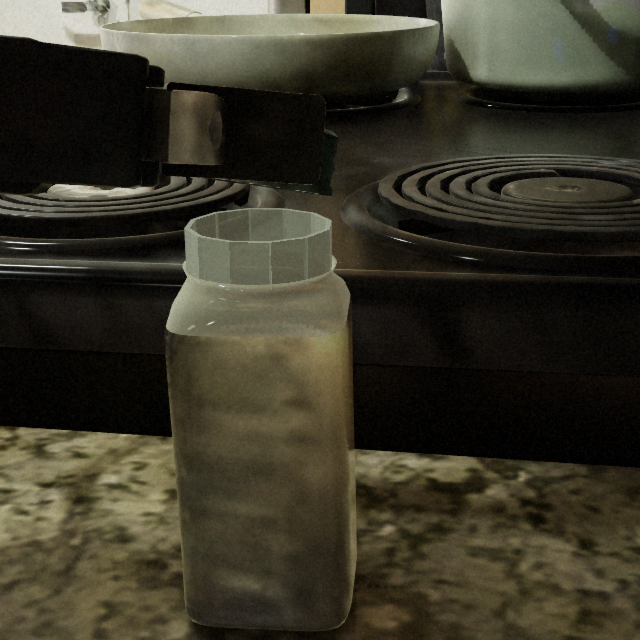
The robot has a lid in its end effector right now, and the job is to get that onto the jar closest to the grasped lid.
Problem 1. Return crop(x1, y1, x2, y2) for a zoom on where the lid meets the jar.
crop(110, 60, 380, 330)
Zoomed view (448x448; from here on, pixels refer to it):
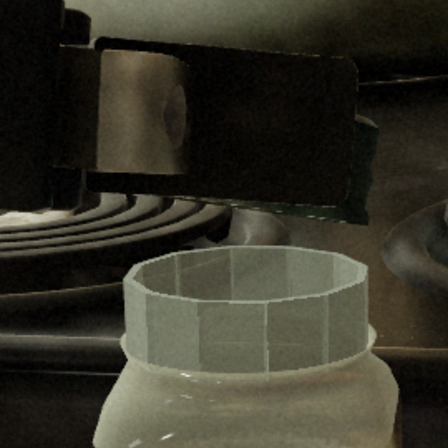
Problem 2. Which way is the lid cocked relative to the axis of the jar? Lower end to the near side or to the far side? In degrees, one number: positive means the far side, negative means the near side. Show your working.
If it were straight, the lid would be seen about 79° from end-on
It's seen about 90° from end-on
Its tail end leans 90 - 79 = 11° to the far side, so its lower end points to the near side
Answer: -11
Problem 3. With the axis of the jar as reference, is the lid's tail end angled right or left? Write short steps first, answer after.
Lower end at [226, 206]
10 mm back along its center line: [235, 142]
If it were straight, that would be at [224, 142]
The difference has a component of 10.7 px right
At about 6.43 px/mm, that's 10.7 / 6.43 = 1.7 mm
Its tail end leans asin(1.7 / 10) = 10° that way, so its lower end points left
Answer: Right
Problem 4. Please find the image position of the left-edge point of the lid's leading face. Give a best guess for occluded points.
[82, 184]
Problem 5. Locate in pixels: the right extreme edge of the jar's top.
[368, 269]
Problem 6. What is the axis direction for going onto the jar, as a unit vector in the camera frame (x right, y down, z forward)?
[0.01, 0.95, 0.32]
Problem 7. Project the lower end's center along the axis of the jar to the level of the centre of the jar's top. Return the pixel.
[228, 273]
